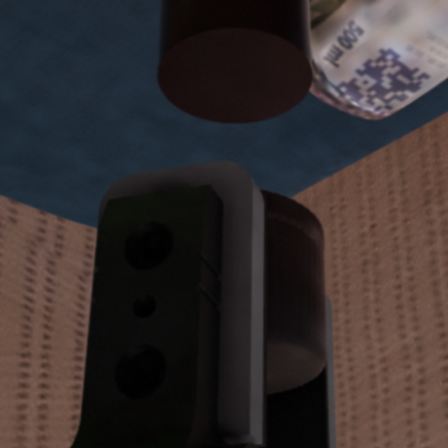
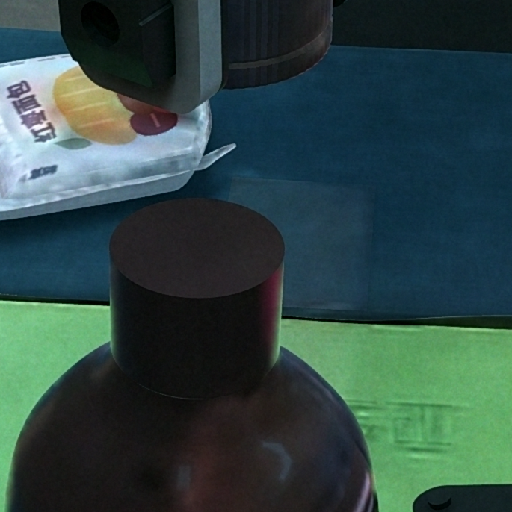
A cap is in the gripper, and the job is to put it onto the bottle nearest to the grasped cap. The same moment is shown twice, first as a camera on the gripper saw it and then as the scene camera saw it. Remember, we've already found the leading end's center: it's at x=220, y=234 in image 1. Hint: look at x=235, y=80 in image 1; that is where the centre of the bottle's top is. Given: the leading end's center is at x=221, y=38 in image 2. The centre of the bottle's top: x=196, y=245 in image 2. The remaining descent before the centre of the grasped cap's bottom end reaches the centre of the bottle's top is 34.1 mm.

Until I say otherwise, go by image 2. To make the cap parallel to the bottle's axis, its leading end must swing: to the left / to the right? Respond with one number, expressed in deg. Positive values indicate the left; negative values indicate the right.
0

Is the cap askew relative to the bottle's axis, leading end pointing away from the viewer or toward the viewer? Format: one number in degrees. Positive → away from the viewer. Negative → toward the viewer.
1

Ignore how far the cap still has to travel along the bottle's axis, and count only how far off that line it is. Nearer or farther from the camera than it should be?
farther

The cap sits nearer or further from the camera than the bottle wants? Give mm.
Further, 5.2 mm.
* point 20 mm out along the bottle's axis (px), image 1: x=234, y=176
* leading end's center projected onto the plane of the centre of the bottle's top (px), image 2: x=219, y=227
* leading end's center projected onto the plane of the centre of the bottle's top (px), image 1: x=223, y=59

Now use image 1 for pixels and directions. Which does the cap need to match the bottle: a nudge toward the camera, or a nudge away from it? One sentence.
It needs a nudge away from the camera.

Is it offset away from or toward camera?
Toward
